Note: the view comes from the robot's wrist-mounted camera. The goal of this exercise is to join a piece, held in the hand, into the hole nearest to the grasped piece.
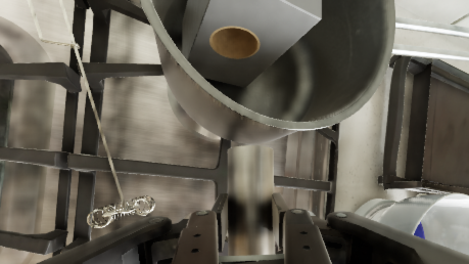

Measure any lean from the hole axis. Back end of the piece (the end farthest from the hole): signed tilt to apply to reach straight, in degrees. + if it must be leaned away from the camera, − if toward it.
3°
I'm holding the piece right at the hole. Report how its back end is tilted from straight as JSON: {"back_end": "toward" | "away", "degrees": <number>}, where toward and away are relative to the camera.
{"back_end": "toward", "degrees": 3}
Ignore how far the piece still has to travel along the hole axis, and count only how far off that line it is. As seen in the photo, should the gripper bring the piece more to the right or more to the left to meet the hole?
It should bring it more to the left.
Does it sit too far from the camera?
No.
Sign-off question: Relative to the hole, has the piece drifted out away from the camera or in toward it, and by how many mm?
In toward the camera, 9.9 mm
